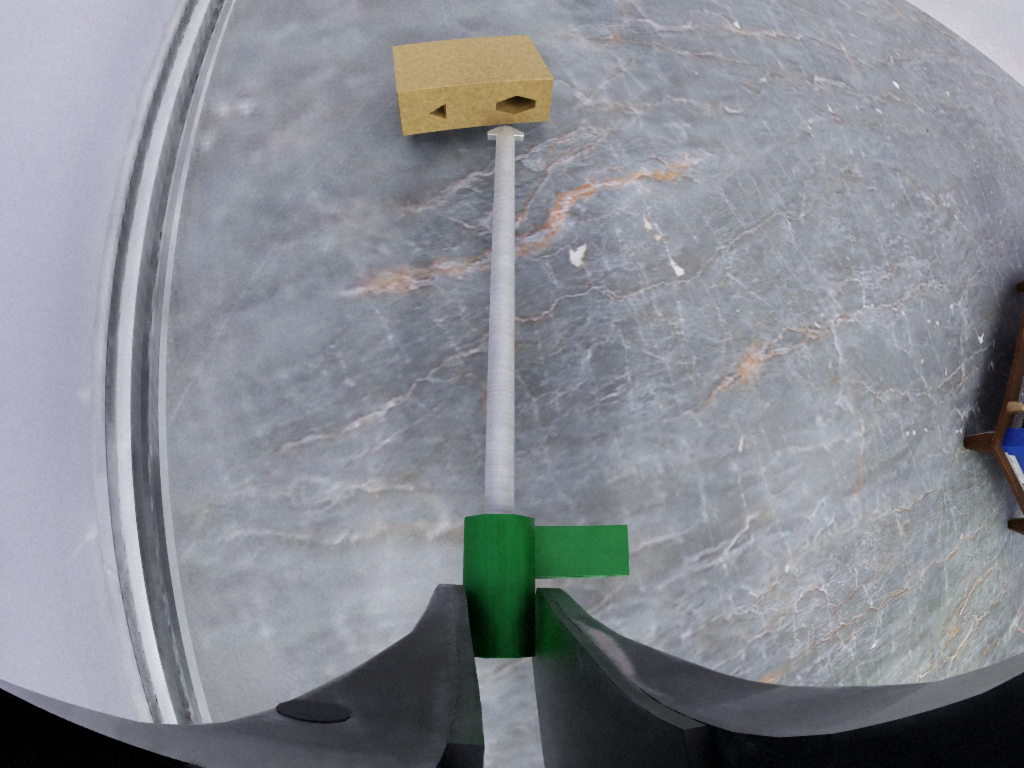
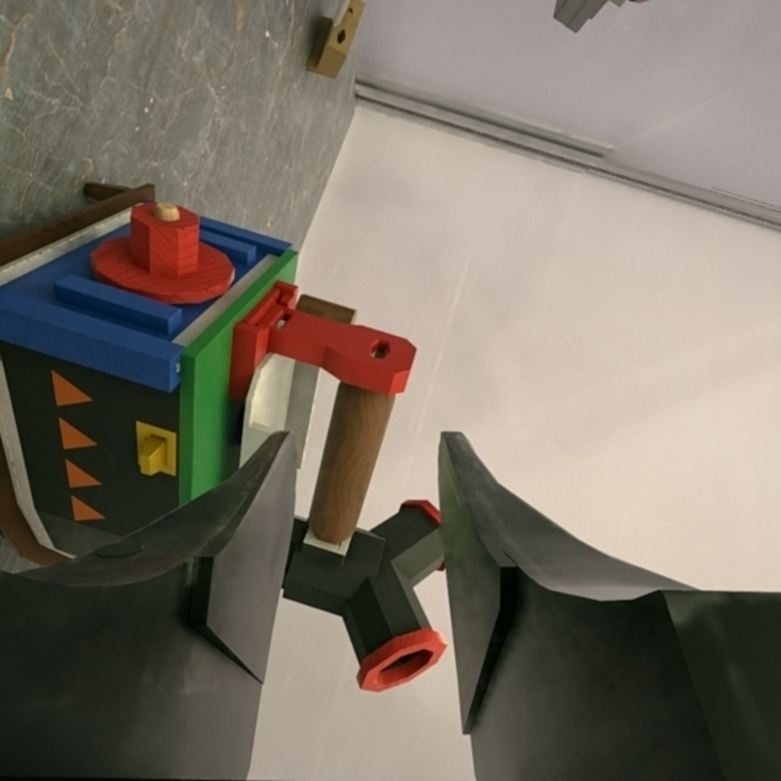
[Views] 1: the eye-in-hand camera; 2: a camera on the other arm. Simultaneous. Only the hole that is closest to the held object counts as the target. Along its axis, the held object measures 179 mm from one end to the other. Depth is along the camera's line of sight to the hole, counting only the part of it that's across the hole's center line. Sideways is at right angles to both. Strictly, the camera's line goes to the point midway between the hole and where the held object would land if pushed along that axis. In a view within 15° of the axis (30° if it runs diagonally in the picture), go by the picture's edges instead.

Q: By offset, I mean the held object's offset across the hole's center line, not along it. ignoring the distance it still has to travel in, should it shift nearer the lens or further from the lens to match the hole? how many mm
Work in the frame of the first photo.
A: nearer the lens, 7.2 mm
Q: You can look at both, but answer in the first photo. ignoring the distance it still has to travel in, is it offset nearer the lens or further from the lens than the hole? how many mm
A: further from the lens, 7.2 mm
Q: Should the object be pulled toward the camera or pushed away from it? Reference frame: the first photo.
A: pulled
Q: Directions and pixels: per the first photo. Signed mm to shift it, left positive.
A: -7.2 mm
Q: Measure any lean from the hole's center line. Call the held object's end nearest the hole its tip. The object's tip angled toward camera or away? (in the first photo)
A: away
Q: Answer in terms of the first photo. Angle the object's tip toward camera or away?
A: toward
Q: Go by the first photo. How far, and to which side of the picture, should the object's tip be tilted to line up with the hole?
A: 11.6° to the left
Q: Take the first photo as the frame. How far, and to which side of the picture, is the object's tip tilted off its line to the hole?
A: 11.6° to the right
